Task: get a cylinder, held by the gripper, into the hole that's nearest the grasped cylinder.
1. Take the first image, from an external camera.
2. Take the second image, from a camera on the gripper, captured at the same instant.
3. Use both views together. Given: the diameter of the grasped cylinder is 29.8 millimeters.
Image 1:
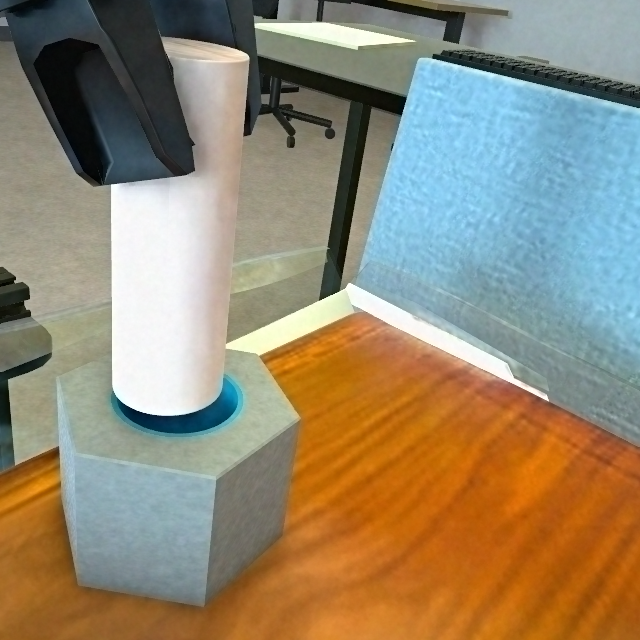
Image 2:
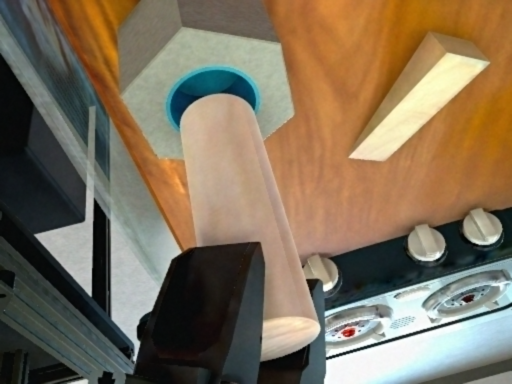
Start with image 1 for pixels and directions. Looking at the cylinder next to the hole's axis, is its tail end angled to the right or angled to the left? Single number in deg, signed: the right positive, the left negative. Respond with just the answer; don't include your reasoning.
-0.4
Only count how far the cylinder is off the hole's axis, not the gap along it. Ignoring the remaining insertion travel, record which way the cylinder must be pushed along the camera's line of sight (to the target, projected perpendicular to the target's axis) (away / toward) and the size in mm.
Away, 2.5 mm
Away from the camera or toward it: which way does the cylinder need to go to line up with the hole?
away
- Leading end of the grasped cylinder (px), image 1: (168, 384)
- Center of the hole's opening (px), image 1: (178, 396)
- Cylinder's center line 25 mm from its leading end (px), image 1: (171, 304)
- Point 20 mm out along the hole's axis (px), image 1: (182, 336)
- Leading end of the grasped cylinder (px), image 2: (217, 123)
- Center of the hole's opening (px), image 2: (213, 106)
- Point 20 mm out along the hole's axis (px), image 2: (222, 141)
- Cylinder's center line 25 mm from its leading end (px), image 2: (228, 170)
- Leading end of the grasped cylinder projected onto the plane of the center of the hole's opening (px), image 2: (215, 114)
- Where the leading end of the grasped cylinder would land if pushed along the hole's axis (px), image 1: (167, 401)
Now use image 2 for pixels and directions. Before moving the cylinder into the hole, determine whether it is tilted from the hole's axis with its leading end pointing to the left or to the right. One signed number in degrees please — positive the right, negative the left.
0.3
